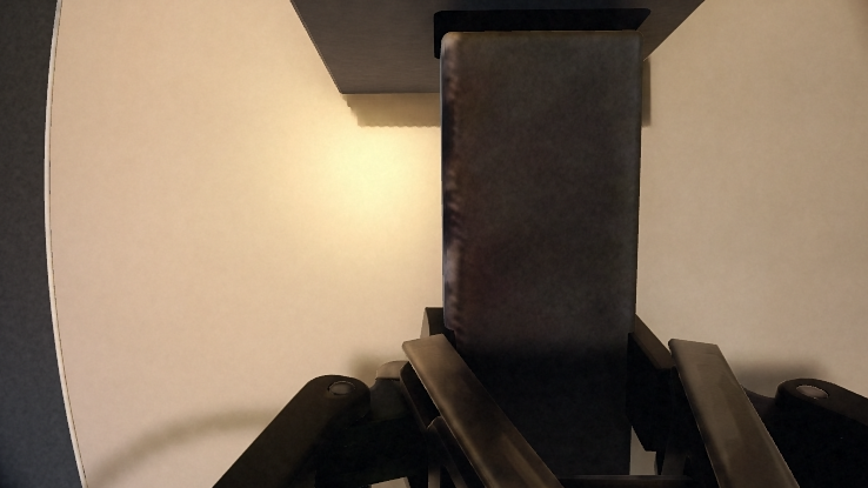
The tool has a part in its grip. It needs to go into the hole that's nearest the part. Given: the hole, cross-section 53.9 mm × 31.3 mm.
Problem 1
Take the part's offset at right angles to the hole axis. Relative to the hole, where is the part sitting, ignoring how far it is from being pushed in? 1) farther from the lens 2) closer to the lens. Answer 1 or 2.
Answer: 2
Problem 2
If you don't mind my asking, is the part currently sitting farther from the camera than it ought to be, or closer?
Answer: closer
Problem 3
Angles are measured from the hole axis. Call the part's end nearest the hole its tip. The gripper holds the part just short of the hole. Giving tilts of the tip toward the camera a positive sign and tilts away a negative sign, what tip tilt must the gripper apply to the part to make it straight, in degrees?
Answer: -8°
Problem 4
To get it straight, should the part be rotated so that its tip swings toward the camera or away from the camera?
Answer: Away from the camera
